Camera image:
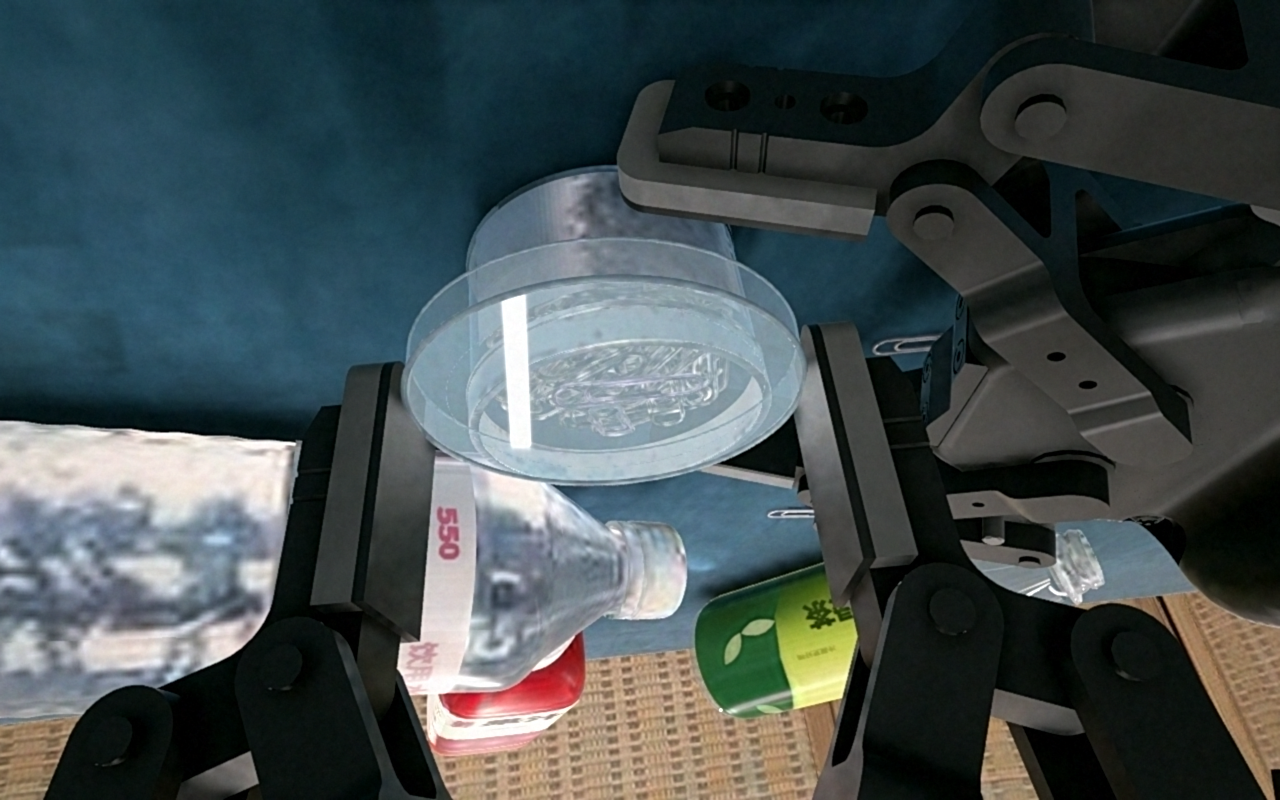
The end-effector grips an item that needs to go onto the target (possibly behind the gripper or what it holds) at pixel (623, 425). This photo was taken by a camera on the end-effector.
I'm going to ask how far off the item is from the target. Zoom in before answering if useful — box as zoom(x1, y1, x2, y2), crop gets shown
zoom(180, 0, 910, 730)
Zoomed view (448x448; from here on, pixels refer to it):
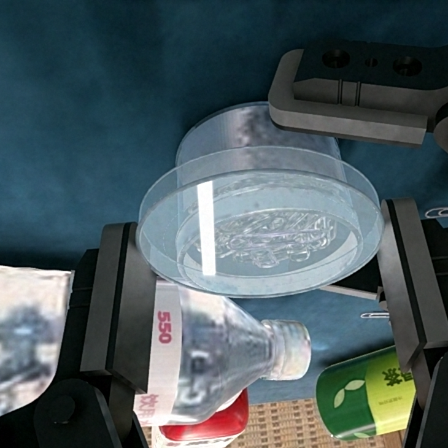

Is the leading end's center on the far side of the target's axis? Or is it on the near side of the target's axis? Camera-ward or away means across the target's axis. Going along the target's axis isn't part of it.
near side

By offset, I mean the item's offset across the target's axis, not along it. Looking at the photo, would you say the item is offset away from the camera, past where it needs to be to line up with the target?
No
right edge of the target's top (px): (363, 249)

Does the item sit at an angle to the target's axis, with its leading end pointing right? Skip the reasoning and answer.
yes

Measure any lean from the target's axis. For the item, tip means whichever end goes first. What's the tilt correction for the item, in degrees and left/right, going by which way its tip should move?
3.3° left
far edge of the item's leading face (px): (268, 276)
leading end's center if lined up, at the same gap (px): (272, 267)
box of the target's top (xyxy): [178, 208, 363, 298]
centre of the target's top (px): (271, 261)
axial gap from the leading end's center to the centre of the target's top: 2.0 mm
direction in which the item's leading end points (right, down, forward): [-0.07, -0.87, 0.50]
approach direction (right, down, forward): [-0.13, -0.86, 0.49]
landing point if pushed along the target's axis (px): (260, 219)
